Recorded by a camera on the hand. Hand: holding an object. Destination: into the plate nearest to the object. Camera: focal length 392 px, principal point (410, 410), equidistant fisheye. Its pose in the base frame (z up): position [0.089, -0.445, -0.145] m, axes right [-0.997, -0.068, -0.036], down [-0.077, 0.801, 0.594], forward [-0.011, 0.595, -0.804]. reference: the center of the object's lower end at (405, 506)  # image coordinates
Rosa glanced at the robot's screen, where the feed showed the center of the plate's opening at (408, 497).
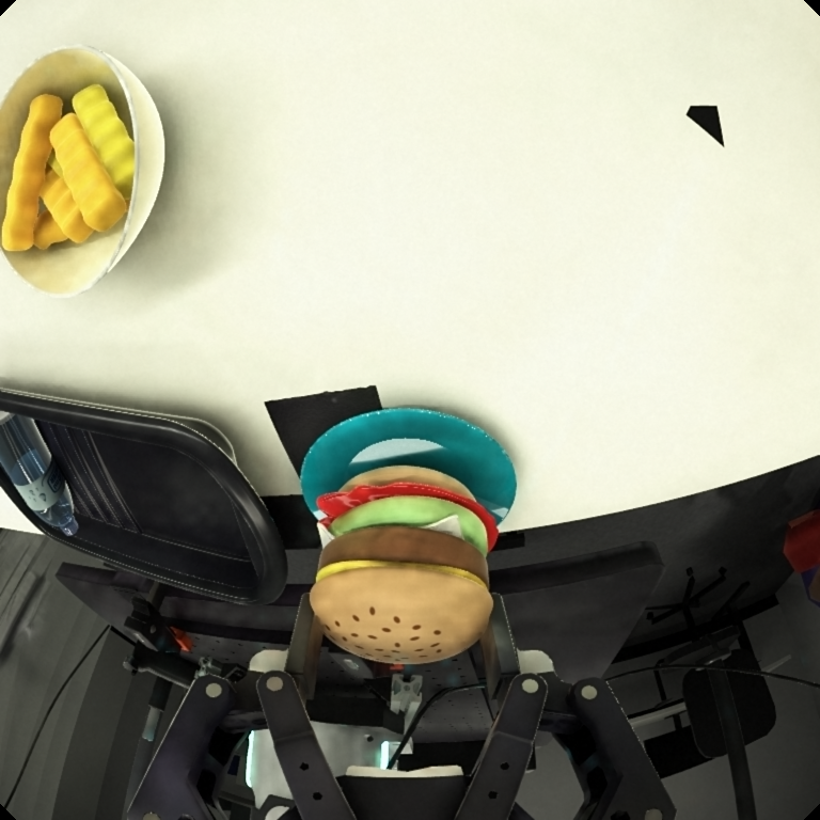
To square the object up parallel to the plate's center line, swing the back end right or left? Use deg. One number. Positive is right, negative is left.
-1
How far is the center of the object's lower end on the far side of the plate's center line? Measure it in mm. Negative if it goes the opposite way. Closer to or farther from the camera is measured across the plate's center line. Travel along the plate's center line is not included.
1.0
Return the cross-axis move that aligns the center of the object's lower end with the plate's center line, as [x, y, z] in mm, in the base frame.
[-0.9, -1.0, 0.0]
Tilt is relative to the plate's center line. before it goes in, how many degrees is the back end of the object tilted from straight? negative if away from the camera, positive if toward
-5°
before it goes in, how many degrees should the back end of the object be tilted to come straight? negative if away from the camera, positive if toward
+5°
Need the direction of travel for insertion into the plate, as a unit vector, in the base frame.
[0.00, 0.00, -1.00]
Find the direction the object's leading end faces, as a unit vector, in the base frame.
[0.01, -0.08, -1.00]
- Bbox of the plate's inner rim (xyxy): [307, 415, 509, 552]
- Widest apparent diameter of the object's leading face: 131 px
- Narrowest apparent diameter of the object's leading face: 75 px
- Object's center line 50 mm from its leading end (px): (401, 611)
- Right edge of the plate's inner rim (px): (509, 500)
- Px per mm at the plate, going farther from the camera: 1.4
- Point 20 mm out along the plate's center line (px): (406, 532)
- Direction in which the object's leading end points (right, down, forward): [0.03, -0.66, 0.75]
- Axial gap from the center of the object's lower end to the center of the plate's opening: 4.7 mm
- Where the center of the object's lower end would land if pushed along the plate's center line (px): (406, 498)
